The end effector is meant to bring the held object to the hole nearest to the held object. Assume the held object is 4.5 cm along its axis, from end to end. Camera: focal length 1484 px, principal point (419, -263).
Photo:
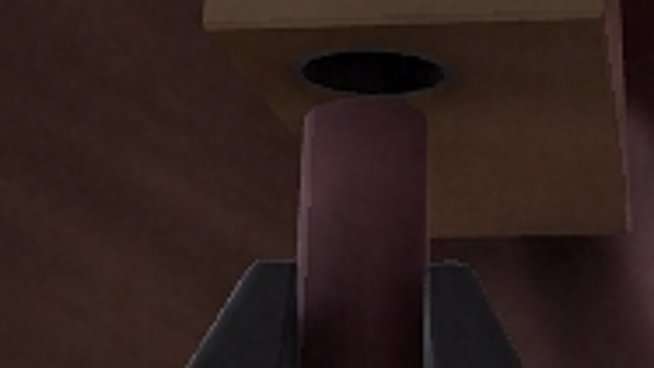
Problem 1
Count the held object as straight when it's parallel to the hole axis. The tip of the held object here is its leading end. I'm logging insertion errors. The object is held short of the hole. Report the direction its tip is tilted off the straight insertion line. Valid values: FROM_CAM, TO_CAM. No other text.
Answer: FROM_CAM

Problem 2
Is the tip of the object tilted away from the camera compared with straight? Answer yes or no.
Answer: yes

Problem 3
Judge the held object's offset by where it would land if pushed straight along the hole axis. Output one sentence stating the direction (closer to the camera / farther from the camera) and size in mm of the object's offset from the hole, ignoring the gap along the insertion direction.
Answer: The object is 2 mm farther from the camera.

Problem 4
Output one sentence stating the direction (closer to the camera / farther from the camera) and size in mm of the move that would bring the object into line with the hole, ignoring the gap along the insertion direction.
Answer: Move it 2 mm closer to the camera.

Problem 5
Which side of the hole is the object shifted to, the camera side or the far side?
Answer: The far side, 2 mm.
